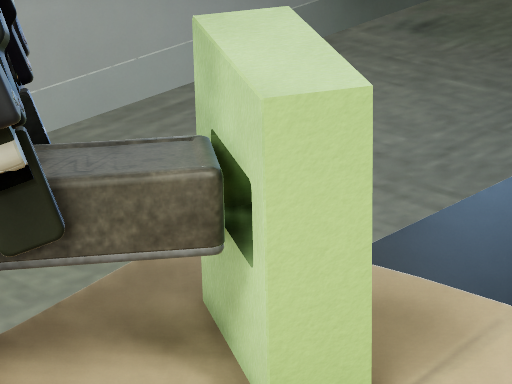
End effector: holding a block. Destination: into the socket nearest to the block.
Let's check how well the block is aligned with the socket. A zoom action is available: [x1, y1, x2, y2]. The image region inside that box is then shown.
[40, 74, 350, 384]
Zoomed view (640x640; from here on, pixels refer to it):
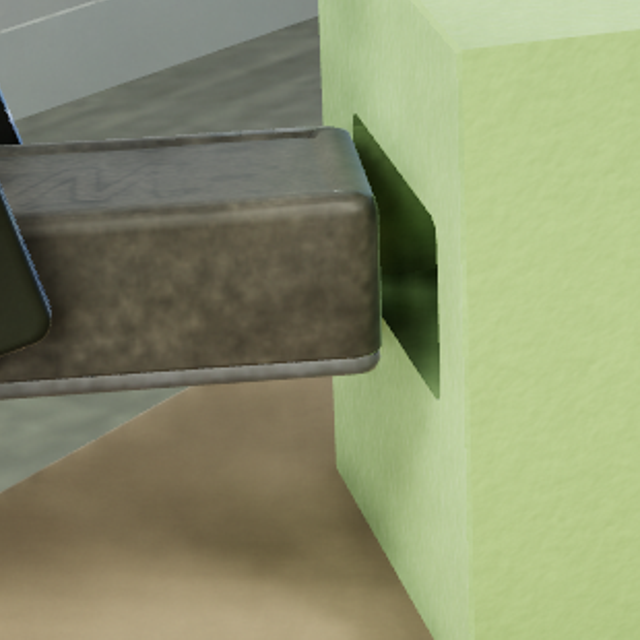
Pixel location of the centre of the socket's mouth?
(395, 252)
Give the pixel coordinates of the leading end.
(369, 244)
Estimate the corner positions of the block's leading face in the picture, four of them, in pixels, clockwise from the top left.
(352, 125), (379, 197), (386, 371), (359, 287)
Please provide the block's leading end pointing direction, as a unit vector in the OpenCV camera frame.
[0.99, -0.06, 0.10]
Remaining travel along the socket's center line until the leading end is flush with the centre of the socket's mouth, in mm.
4.1 mm
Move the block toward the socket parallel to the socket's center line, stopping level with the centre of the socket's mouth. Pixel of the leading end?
(393, 241)
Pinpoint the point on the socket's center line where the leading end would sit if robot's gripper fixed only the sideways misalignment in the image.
(370, 256)
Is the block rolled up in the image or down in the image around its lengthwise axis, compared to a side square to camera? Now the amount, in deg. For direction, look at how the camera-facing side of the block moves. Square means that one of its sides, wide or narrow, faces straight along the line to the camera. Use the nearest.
Down, 15.8°
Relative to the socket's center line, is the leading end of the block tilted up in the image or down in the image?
Down
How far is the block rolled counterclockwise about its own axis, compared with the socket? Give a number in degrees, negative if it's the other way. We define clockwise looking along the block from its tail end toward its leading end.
7.1
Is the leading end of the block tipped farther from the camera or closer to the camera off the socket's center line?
Closer
